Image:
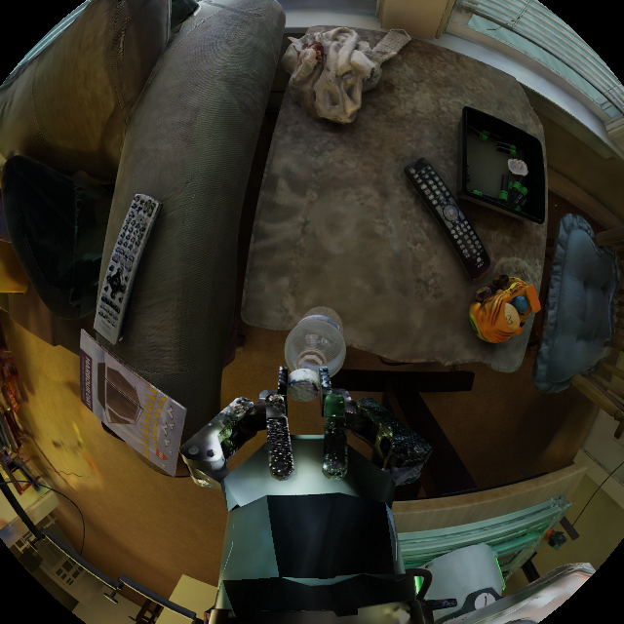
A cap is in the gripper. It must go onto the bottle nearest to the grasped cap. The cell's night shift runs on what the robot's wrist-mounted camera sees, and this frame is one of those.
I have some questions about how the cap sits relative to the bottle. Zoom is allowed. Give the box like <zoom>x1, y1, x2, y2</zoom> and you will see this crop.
<zoom>280, 330, 380, 430</zoom>
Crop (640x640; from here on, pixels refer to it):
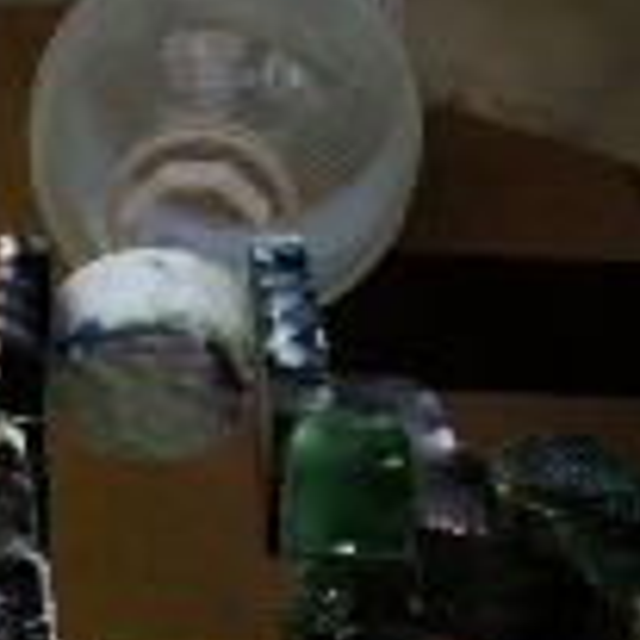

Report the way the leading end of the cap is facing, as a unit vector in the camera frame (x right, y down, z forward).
[-0.04, -0.47, 0.88]

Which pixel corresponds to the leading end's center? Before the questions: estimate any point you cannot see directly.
[153, 330]

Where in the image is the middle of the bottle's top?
[193, 249]

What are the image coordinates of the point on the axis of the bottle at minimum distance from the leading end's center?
[174, 316]

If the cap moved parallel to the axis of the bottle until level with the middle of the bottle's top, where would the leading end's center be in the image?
[173, 262]

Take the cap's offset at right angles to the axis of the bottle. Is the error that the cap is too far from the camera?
Yes

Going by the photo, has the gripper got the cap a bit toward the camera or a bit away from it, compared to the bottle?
A bit away from the camera, 3 mm.

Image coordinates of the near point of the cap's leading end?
[183, 250]

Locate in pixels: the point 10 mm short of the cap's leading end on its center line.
[154, 387]

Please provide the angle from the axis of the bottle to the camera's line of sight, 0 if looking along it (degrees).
21°

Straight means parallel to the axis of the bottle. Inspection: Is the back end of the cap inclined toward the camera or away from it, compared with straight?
The back end is inclined 17° away from the camera.

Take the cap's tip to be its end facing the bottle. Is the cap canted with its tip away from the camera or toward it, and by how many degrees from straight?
Tip toward the camera, 17°

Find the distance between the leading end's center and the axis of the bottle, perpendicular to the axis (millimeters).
3 mm
